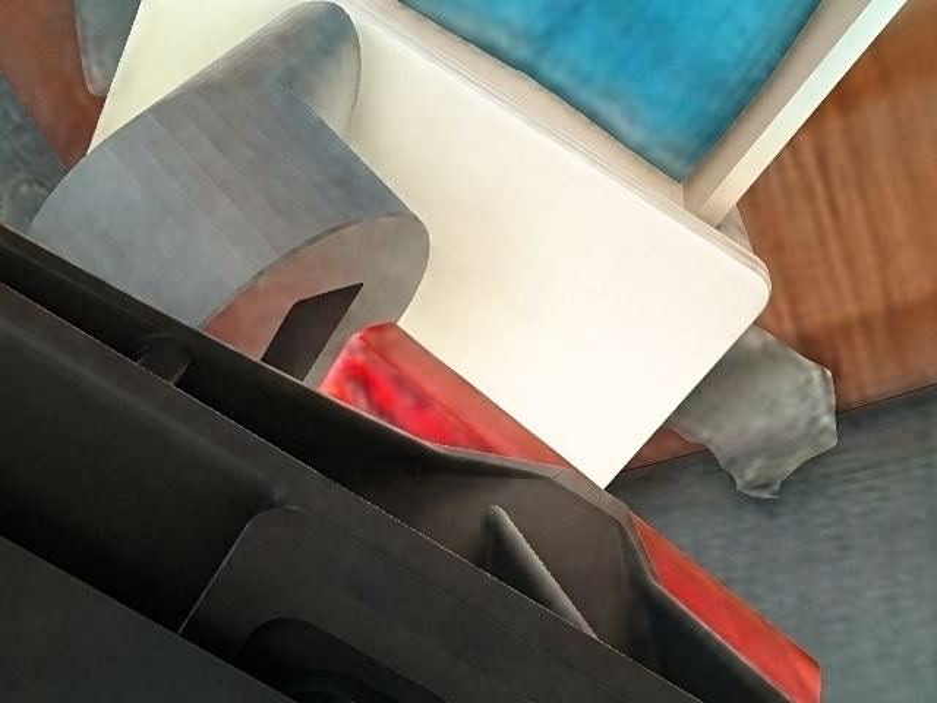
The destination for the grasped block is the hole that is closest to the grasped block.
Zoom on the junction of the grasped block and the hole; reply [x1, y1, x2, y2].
[140, 190, 470, 520]
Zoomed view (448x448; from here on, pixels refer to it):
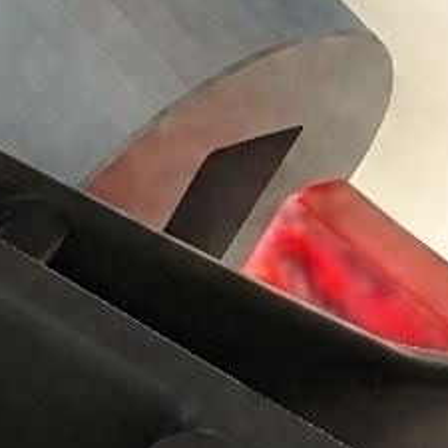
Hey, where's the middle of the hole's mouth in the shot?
[209, 220]
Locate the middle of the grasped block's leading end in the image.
[256, 269]
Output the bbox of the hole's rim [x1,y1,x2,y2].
[113, 123, 306, 316]
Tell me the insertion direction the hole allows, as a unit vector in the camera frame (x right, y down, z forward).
[-0.67, -0.70, 0.25]
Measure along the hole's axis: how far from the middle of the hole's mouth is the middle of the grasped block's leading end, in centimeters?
0.78 cm
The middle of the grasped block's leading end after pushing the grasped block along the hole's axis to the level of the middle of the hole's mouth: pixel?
[216, 224]
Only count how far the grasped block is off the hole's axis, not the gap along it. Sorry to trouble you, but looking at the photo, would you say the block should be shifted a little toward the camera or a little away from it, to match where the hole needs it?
toward
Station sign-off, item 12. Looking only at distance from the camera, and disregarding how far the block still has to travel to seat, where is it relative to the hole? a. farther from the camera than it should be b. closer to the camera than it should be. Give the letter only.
a
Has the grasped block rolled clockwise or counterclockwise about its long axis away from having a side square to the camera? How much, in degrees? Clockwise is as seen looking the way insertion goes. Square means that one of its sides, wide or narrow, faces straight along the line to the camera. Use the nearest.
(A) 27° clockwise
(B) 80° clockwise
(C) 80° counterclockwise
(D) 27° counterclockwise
D
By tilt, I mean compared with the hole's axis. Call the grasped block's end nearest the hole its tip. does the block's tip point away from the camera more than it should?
no
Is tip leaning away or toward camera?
toward
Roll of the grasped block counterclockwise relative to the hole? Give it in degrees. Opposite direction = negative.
-12
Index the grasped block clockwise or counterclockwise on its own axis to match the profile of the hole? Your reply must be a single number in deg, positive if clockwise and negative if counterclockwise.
-12
